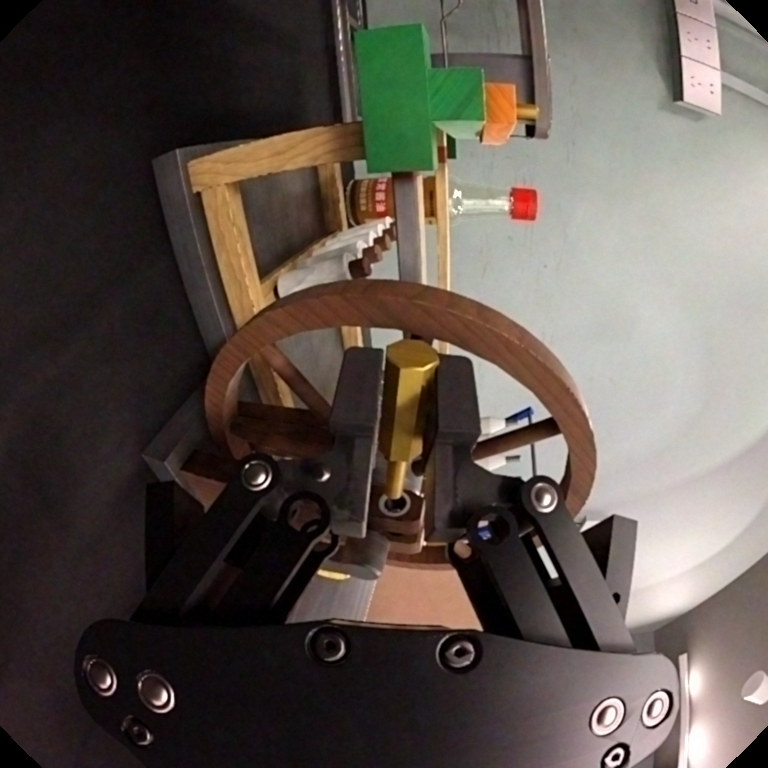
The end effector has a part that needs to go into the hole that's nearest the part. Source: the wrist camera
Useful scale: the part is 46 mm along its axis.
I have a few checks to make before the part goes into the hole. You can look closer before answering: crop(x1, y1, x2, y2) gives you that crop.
crop(330, 410, 460, 540)
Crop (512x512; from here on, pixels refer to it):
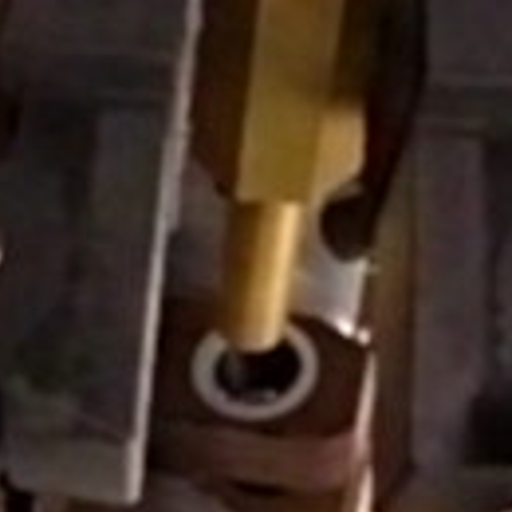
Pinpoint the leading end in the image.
[248, 327]
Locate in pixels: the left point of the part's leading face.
[213, 330]
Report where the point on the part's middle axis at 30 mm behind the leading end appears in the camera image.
[292, 19]
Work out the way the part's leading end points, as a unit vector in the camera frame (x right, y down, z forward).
[-0.06, 0.78, 0.62]
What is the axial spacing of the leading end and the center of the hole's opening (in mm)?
5 mm
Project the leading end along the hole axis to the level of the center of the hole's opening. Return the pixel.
[254, 367]
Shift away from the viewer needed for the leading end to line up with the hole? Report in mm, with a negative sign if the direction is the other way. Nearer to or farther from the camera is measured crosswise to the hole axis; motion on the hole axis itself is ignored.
0
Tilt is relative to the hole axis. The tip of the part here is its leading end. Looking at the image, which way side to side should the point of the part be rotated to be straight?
Right
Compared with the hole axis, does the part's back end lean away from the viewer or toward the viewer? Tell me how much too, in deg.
Toward, 2.5 deg
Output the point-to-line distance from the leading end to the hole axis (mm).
0 mm
